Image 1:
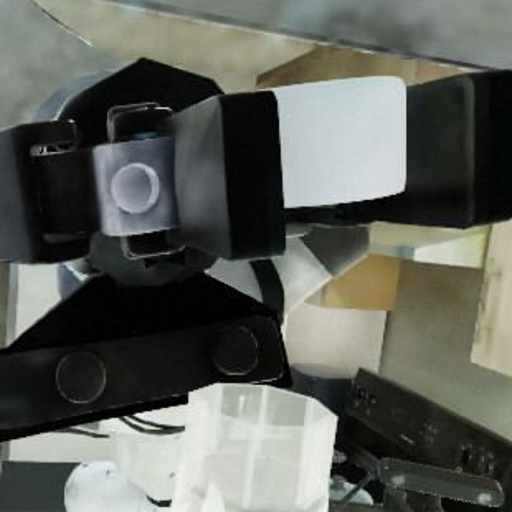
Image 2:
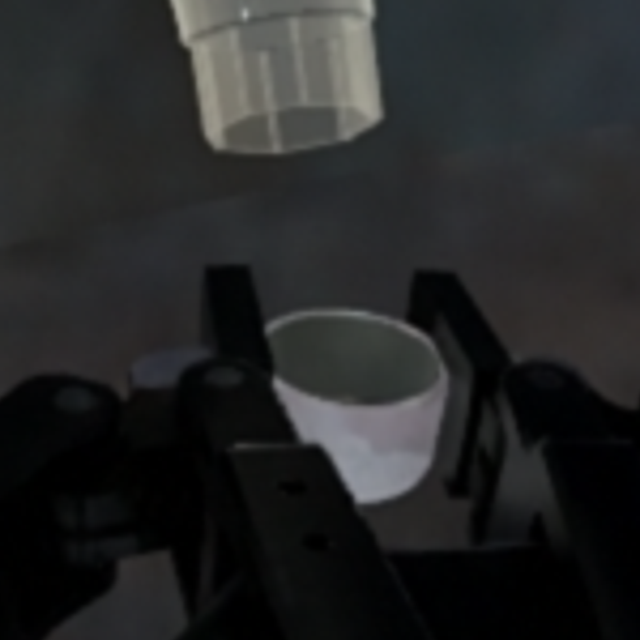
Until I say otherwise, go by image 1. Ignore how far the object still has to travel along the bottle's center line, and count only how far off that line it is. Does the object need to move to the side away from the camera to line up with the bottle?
No
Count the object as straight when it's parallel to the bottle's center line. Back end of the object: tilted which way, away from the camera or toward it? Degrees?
Toward the camera, 7.9°
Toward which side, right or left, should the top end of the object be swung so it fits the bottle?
right
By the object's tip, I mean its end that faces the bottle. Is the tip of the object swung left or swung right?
It's swung right.
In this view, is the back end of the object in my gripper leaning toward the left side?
Yes
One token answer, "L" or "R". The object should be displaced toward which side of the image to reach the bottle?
L
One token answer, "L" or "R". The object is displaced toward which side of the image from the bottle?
R
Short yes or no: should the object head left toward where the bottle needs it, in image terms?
Yes
